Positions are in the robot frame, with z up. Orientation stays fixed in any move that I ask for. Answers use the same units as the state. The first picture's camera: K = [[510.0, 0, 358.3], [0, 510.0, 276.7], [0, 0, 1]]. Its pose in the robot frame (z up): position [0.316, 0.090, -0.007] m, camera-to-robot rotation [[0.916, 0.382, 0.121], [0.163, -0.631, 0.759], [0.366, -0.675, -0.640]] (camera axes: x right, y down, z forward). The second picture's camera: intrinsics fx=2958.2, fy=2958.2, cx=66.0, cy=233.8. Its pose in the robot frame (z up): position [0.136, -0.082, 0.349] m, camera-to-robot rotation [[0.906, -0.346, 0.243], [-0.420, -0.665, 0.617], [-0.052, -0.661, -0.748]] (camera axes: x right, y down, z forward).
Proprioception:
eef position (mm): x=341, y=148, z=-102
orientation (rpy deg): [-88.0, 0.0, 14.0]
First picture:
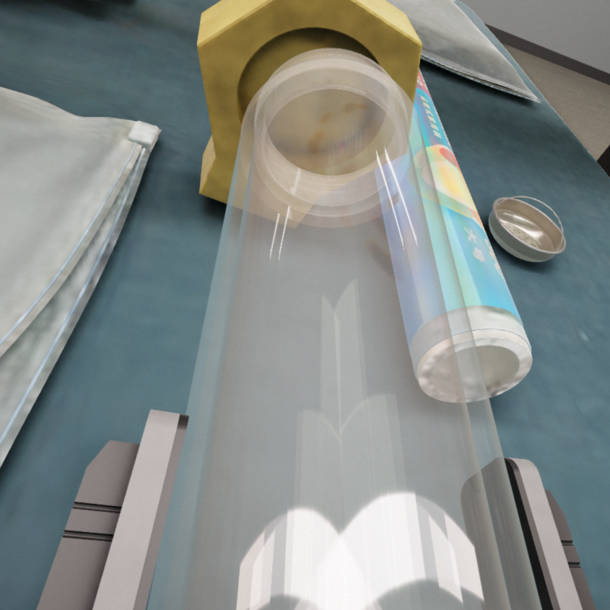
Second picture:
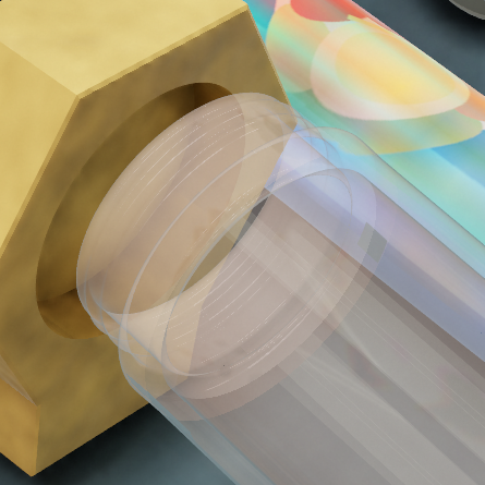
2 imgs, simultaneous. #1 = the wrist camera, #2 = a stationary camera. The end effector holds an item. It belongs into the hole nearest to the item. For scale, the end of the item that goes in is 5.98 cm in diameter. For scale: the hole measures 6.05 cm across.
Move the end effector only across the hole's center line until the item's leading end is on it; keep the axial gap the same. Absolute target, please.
x=334, y=145, z=-100
